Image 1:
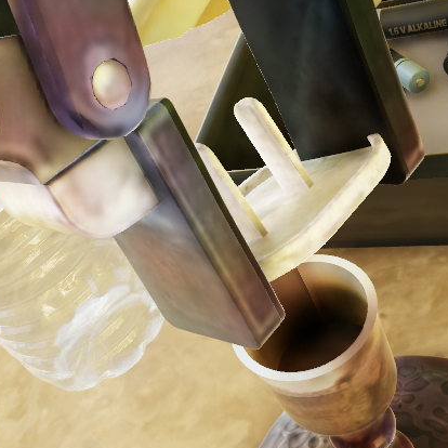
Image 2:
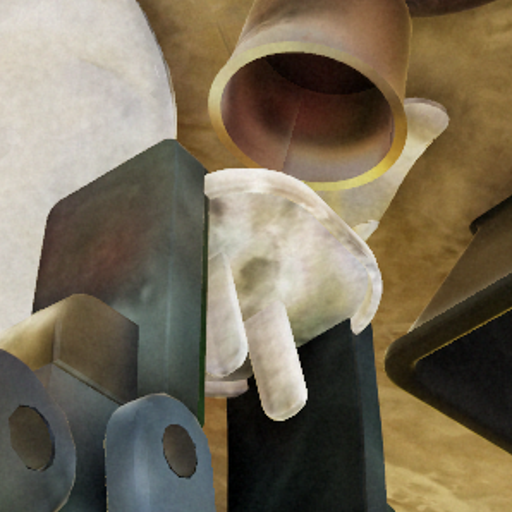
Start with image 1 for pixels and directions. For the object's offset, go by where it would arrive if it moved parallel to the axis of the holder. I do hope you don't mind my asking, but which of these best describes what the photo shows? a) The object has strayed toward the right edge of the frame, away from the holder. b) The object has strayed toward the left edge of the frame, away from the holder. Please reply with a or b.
a
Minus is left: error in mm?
4 mm
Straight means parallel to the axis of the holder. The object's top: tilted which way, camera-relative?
Away from the camera.
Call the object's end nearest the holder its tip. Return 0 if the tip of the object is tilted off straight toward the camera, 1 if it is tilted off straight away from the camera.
0
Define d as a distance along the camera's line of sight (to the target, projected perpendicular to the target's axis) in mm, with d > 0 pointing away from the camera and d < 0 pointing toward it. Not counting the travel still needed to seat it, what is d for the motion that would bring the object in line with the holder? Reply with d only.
4
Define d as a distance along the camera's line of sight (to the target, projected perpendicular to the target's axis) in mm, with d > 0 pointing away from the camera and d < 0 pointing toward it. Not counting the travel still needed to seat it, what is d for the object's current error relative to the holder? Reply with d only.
-4
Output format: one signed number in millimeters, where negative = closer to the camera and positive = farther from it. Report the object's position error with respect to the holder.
-4
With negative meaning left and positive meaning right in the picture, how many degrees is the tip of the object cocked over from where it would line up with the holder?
7°
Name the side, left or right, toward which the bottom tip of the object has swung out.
right
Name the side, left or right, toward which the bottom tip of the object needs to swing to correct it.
left
